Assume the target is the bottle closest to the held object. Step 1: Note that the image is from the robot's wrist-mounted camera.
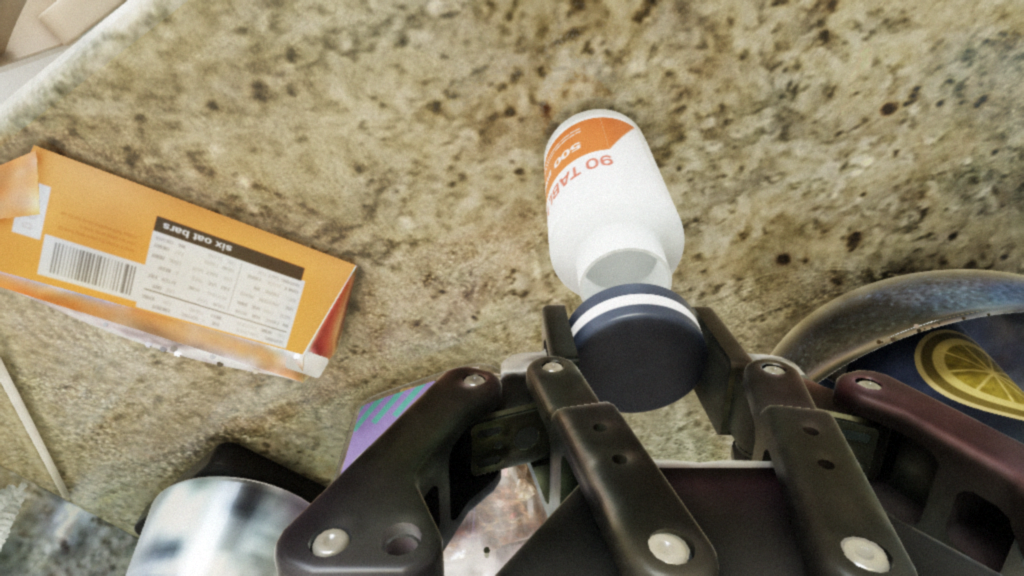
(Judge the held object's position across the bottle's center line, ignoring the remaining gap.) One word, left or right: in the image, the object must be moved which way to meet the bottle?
right
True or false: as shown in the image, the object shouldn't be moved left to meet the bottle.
True
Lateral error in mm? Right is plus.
-2.1 mm
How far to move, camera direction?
2.7 mm away from the camera.
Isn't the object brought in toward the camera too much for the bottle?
Yes
